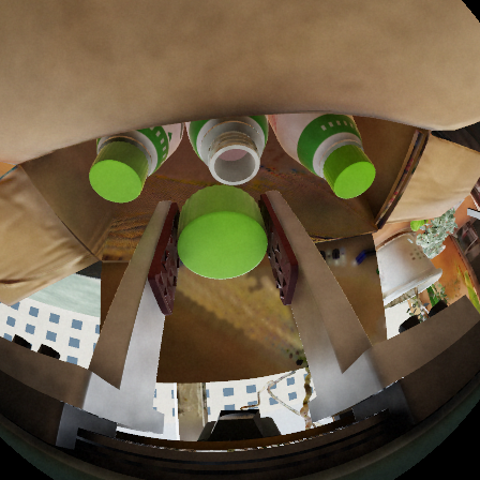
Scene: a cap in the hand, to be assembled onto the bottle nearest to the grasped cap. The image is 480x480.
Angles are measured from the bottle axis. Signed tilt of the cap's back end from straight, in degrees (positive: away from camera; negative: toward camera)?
-16°
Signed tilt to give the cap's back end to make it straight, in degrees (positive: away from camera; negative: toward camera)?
+16°
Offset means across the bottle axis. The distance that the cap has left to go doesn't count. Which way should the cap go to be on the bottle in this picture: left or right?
right
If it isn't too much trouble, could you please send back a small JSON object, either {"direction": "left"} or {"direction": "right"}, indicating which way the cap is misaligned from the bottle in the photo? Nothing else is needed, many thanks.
{"direction": "left"}
